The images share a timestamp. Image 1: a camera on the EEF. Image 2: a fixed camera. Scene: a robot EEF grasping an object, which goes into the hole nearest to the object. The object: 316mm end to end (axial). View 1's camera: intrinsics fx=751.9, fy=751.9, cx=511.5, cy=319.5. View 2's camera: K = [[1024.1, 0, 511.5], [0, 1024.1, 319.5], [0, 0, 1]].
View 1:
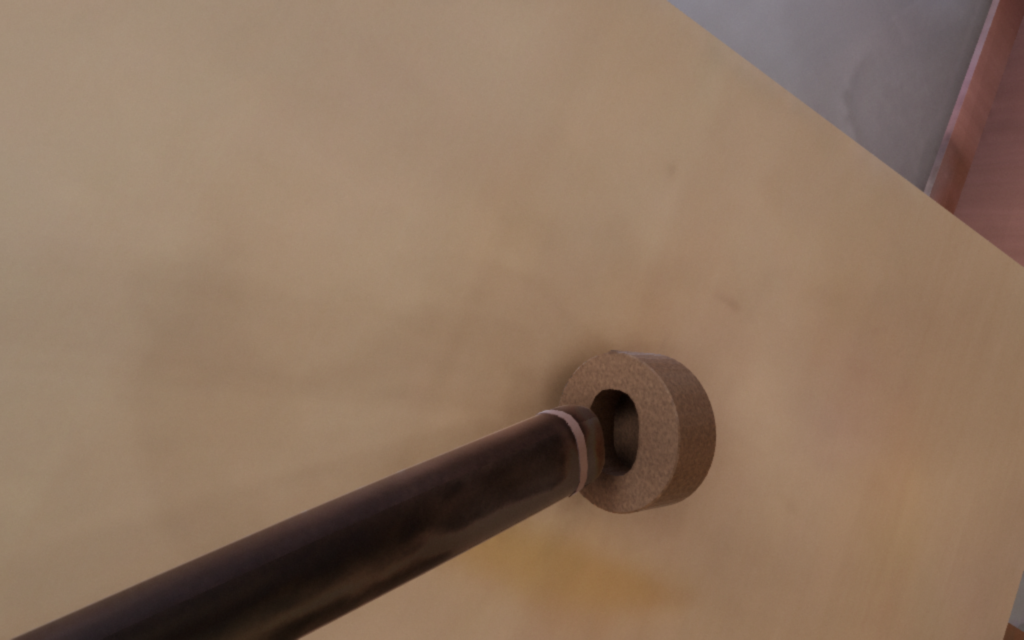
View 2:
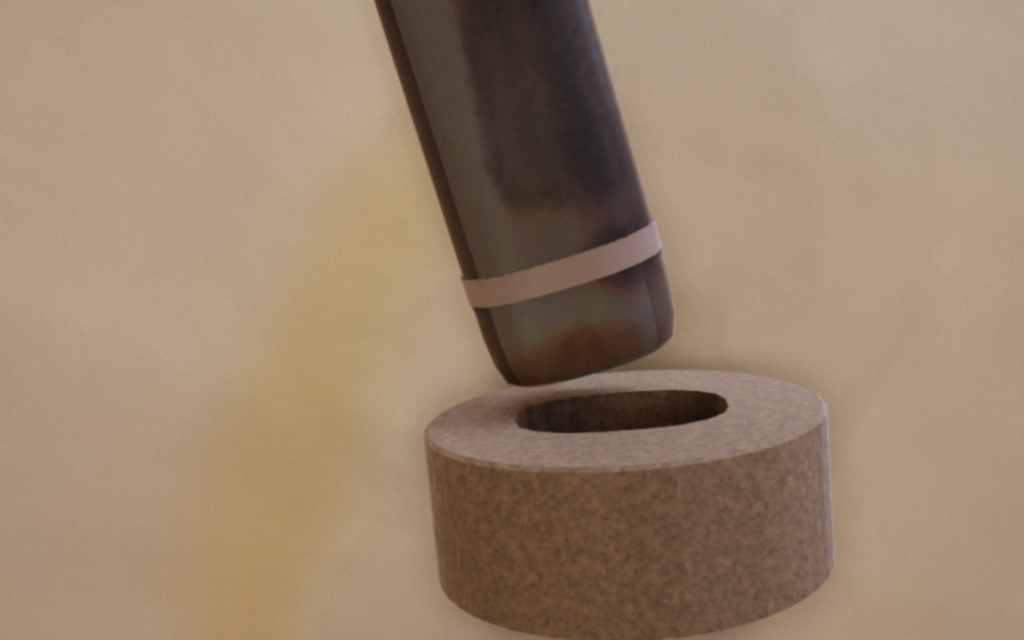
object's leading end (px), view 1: (583, 440)
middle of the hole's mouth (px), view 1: (612, 432)
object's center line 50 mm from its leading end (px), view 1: (497, 482)
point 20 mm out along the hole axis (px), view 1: (577, 435)
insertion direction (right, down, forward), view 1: [0.74, 0.05, 0.67]
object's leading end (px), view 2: (590, 357)
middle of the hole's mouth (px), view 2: (620, 410)
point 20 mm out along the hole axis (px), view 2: (610, 282)
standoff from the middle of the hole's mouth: 7 mm
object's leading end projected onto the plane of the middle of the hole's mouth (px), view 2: (594, 400)
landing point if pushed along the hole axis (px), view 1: (596, 439)
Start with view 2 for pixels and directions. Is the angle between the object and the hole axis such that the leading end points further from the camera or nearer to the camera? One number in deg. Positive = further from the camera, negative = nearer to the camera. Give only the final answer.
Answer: 6.7
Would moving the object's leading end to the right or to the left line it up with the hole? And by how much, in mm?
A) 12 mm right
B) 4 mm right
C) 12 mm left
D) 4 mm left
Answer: B
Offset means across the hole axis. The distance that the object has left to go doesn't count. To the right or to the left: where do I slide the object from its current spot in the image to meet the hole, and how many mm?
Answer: To the right, 4 mm
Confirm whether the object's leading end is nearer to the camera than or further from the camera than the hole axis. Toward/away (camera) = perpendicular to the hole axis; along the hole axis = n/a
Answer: further
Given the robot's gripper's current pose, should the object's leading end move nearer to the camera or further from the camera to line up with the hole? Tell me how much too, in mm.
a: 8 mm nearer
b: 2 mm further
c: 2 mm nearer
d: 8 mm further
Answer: a
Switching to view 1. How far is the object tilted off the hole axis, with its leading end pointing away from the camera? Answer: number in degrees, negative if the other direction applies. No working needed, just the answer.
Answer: 4.1
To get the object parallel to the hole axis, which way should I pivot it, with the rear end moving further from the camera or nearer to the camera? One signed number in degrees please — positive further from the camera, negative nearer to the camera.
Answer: 4.1
